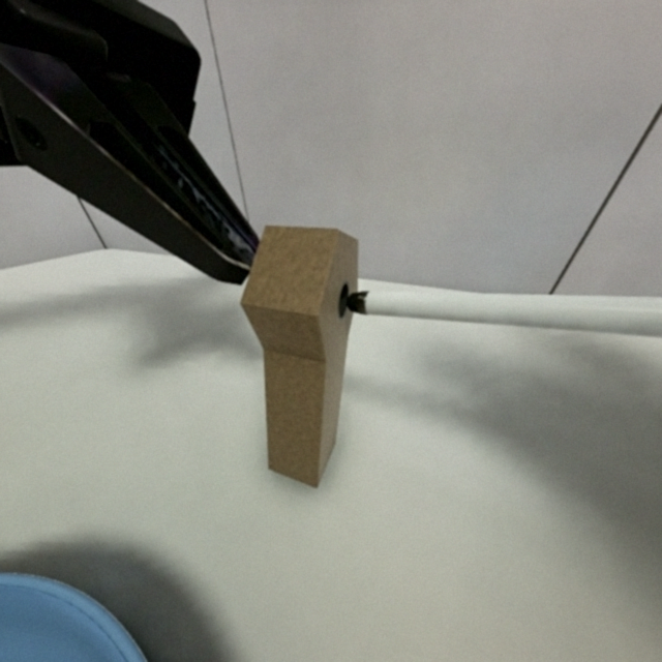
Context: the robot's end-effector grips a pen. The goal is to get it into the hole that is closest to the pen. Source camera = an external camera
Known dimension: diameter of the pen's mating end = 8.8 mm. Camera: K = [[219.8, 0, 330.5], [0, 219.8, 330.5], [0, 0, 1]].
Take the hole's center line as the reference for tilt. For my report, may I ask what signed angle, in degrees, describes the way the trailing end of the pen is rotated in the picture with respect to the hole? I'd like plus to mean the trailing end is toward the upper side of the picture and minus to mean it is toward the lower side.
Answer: +5°

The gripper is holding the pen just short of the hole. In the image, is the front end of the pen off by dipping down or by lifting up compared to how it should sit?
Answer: down

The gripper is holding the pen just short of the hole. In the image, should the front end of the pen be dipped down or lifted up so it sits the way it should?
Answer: up

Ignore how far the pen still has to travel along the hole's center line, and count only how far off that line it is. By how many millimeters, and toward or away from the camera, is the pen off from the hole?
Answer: 4.4 mm away from the camera.

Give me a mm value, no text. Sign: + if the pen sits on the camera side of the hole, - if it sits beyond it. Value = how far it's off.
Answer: -4.4

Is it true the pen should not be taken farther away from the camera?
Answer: Yes

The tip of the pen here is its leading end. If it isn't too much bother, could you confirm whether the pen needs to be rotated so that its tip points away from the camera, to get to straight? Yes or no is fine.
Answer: No

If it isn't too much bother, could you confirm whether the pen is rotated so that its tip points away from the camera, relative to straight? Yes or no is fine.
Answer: Yes

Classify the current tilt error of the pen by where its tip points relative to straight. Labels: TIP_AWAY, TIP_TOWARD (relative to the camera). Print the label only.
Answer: TIP_AWAY
